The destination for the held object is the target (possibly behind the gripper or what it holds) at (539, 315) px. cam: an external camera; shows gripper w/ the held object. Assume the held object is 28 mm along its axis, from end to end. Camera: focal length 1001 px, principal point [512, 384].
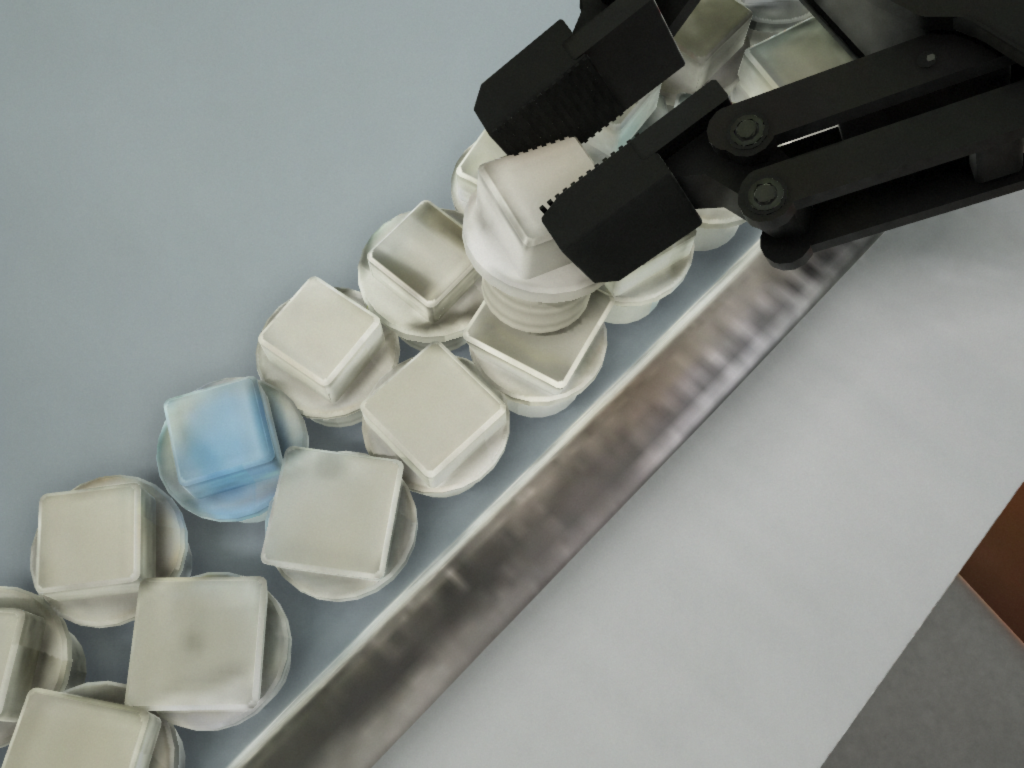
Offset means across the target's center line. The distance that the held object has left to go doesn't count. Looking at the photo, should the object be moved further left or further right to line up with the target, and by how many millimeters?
Further right, 0.9 mm
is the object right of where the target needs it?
no
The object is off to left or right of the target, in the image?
Left
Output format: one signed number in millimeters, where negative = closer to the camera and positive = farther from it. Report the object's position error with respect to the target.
4.1
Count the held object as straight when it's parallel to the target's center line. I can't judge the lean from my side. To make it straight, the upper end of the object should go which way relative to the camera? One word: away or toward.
toward
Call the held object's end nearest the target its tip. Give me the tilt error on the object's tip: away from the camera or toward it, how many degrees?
Toward the camera, 7°
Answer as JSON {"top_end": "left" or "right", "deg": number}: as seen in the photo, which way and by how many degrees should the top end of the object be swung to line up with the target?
{"top_end": "left", "deg": 4}
